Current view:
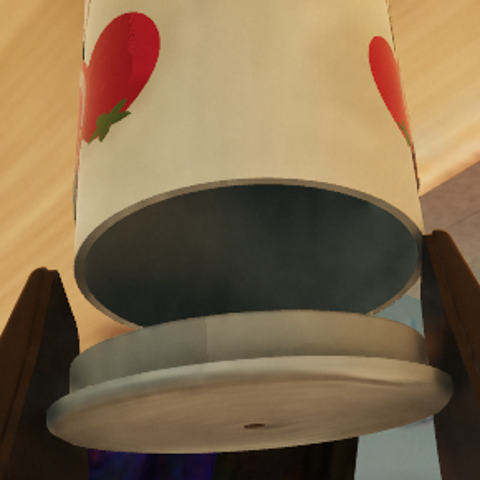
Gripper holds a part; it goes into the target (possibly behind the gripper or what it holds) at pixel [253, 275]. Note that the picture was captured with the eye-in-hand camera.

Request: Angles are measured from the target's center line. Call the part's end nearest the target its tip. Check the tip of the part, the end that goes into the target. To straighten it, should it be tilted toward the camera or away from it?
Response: Away from it
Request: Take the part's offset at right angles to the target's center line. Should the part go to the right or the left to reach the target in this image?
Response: The right
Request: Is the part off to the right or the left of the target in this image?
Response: The left
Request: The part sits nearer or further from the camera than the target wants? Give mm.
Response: Nearer, 2.2 mm.
